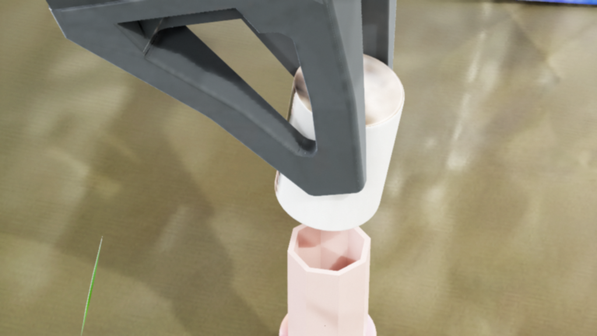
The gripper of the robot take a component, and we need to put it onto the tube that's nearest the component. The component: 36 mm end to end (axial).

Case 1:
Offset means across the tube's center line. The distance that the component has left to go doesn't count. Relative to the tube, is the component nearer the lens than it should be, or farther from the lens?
Farther
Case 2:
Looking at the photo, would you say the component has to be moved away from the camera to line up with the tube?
No
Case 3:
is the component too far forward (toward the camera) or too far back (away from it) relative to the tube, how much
too far back, 5.7 mm
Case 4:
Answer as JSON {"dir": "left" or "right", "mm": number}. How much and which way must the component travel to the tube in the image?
{"dir": "right", "mm": 0.7}
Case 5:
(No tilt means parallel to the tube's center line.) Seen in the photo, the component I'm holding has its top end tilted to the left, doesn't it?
No
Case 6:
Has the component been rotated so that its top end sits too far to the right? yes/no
yes
